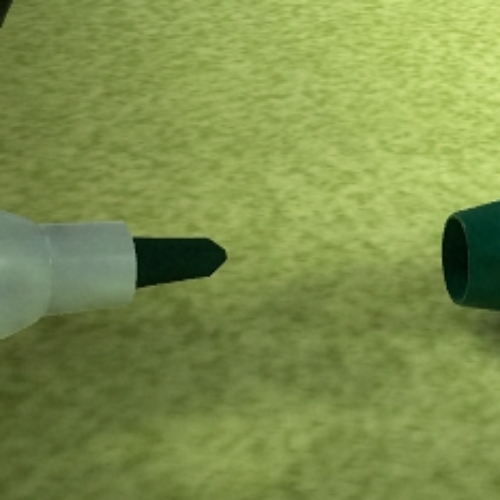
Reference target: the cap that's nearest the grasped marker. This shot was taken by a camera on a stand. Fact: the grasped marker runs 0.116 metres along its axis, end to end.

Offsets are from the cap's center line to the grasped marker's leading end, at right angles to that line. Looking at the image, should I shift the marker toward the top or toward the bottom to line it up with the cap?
Shift it toward the bottom of the image.
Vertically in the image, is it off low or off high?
High
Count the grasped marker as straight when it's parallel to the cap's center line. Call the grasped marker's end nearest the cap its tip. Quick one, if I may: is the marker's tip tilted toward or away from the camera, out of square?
Away
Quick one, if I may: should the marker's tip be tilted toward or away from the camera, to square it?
Toward
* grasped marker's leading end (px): [224, 255]
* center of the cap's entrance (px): [455, 259]
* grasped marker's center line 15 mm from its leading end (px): [96, 265]
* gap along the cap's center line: 28.5 mm
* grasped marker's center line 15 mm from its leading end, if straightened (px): [91, 263]
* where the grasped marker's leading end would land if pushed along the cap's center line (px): [450, 241]
